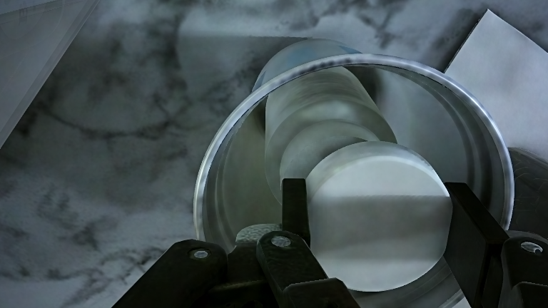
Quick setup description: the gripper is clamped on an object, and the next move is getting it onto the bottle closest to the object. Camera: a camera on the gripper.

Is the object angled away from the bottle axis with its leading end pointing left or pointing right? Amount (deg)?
0°
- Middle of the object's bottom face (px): (369, 208)
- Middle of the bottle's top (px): (339, 191)
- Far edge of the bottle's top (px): (356, 239)
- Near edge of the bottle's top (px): (321, 138)
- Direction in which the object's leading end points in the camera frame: [0.00, -0.37, 0.93]
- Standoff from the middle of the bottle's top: 13.1 mm
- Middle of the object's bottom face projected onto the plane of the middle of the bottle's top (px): (363, 190)
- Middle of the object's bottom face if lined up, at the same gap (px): (344, 208)
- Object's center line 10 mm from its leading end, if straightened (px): (375, 223)
